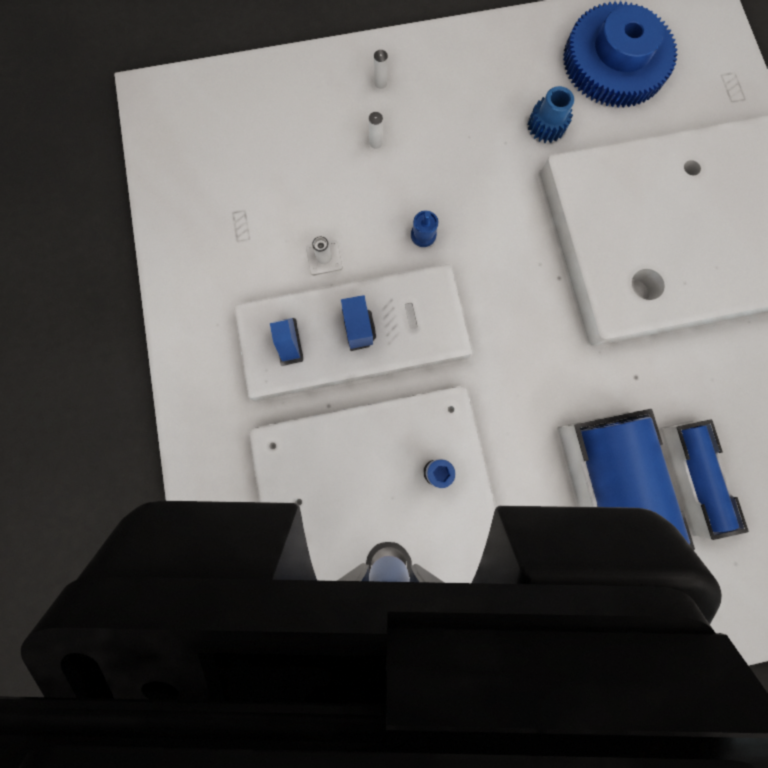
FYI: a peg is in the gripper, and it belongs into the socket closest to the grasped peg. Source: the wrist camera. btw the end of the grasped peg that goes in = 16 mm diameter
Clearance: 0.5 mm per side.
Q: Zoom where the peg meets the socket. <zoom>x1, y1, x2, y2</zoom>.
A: <zoom>350, 530, 450, 630</zoom>
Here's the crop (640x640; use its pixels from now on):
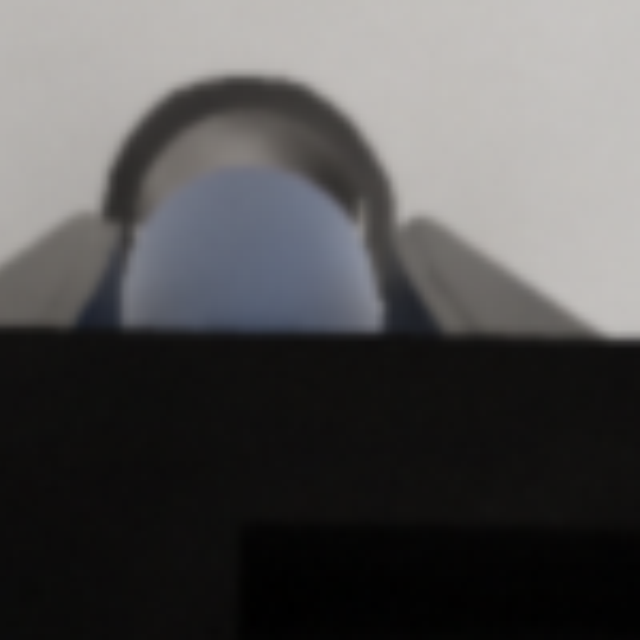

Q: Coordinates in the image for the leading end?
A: [249, 295]

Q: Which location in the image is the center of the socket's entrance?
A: [249, 231]

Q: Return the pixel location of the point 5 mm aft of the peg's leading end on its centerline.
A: [249, 315]

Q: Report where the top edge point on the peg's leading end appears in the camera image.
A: [248, 162]

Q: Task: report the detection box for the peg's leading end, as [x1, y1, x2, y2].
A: [123, 163, 375, 430]

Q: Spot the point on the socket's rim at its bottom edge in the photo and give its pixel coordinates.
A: [249, 355]

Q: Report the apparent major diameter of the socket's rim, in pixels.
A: 245 px

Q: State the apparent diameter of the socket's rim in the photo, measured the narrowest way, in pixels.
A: 230 px

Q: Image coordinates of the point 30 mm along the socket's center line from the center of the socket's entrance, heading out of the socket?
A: [257, 344]

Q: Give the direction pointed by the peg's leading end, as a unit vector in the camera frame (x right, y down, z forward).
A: [0.00, 0.19, 0.98]

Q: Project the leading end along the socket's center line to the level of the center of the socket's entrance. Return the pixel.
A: [241, 188]

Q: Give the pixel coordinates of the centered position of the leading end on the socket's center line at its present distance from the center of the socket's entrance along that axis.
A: [257, 346]

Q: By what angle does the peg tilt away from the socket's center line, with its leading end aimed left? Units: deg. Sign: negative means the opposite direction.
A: -0.6

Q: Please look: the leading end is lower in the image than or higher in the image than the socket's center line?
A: higher

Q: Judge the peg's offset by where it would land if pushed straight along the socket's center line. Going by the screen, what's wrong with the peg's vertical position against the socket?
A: It's high

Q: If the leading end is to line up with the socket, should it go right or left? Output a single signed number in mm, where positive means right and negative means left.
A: 0.6

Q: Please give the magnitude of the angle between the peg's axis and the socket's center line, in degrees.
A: 1.3°
